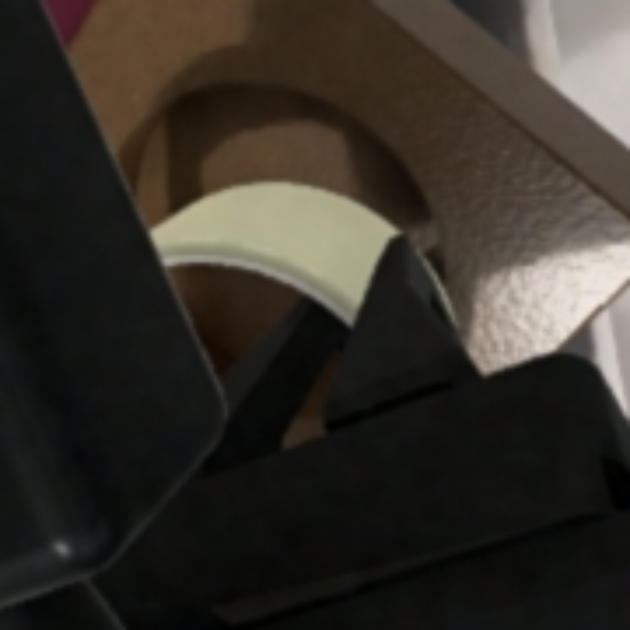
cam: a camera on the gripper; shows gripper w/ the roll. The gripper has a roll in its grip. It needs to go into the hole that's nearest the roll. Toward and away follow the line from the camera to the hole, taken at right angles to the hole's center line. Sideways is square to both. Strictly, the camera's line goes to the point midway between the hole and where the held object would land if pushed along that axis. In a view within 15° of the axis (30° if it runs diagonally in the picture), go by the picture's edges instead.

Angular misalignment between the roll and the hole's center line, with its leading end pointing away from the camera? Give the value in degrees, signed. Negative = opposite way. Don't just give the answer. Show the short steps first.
Leading end at (284, 355)
10 mm back along its center line: (272, 373)
If it were straight, that would be at (269, 378)
The difference has a component of 5.8 px towards the camera
At about 3.53 px/mm, that's 5.8 / 3.53 = 1.6 mm
Its rear end leans asin(1.6 / 10) = 9° that way, so its leading end points away from the camera
Final answer: +9
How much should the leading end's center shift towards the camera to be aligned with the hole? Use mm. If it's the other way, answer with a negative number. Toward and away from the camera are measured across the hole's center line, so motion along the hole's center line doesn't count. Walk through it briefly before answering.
Leading end at (284, 355), hole at (263, 259)
Gap along the axis ≈ 9.4 mm
Pushed straight in, it lands at (297, 336)
Its miss has a component of 39.9 px away from the camera
Scale that way ≈ 3.4 px/mm
Offset = 39.9 / 3.4 = 11.7 mm
Final answer: +11.7
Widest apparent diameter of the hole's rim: 367 px
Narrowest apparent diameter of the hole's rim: 310 px
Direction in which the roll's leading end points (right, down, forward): [0.19, -0.16, 0.97]
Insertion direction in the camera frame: [0.27, -0.30, 0.92]
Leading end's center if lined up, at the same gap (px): (249, 276)
